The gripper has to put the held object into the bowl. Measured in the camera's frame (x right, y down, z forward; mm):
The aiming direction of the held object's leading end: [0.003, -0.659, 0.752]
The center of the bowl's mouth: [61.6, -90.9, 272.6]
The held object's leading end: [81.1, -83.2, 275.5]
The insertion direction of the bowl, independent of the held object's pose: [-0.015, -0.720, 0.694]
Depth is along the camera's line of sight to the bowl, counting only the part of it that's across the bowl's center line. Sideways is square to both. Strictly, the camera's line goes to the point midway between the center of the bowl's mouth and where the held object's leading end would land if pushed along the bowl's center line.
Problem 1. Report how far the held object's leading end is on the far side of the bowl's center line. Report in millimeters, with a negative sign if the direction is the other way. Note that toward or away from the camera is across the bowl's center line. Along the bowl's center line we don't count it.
15.9
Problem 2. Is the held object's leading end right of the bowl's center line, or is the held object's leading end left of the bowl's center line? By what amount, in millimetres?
Right, 13.5 mm
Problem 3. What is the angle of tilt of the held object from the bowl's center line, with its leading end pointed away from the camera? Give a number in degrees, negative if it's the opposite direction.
5
